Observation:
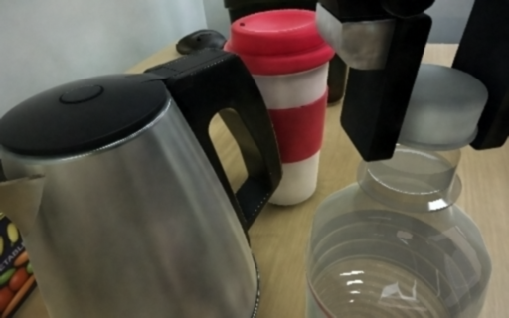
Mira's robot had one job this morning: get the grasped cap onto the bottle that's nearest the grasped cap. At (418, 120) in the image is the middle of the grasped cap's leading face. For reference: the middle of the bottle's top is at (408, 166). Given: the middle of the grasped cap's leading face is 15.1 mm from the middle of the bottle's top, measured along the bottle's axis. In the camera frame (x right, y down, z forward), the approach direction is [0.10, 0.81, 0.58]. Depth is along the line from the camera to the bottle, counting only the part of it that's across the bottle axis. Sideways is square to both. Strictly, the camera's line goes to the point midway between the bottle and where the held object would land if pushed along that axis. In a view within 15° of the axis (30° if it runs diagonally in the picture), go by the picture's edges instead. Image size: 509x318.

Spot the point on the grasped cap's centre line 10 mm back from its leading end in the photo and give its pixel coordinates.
(429, 89)

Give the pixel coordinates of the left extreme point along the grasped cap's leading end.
(366, 110)

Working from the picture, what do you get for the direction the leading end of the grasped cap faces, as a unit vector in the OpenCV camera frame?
[0.02, 0.78, 0.63]

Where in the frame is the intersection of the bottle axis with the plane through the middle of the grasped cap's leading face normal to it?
(418, 124)

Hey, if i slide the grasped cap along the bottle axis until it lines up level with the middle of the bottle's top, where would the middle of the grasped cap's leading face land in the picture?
(409, 162)

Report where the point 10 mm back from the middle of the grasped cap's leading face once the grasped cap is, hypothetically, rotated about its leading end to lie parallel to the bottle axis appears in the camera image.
(425, 88)

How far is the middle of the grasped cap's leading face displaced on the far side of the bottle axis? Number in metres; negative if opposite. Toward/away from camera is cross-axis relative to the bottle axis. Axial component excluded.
+0.0022

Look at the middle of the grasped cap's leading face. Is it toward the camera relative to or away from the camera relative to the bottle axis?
away

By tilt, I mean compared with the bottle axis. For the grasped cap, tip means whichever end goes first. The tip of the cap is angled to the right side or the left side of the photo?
It is angled to the left side.

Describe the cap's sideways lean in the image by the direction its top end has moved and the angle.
Right, 5°
